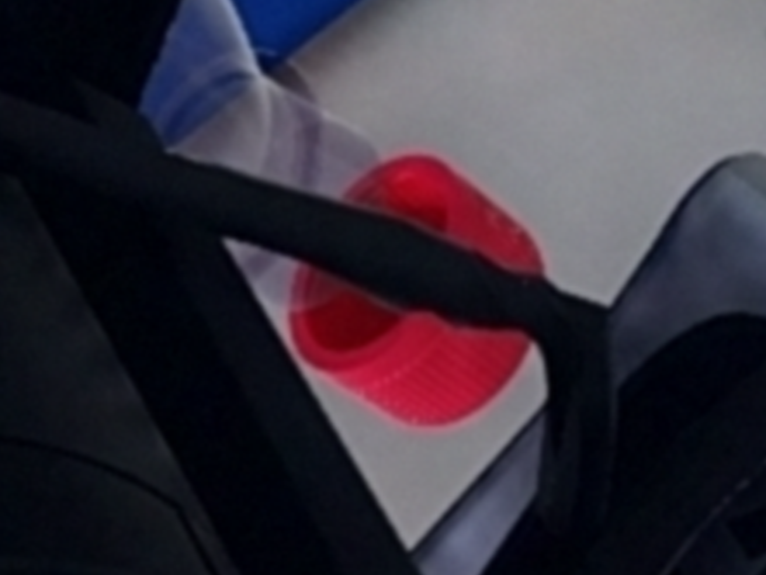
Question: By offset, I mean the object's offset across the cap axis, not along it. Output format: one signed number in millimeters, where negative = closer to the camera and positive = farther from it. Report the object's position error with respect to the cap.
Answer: 1.7
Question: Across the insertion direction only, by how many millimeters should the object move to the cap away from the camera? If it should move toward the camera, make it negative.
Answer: -1.7 mm
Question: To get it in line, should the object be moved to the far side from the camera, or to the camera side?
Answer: To the camera side, 1.7 mm.
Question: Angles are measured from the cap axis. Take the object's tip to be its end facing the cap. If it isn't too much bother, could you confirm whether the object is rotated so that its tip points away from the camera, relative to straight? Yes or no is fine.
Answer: Yes
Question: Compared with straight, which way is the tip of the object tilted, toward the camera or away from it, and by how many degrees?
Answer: Away from the camera, 14°
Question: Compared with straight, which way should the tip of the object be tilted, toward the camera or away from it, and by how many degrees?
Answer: Toward the camera, 14°
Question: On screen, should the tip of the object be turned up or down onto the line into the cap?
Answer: down
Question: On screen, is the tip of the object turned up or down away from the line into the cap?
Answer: up
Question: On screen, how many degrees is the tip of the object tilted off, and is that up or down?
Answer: 7°, up
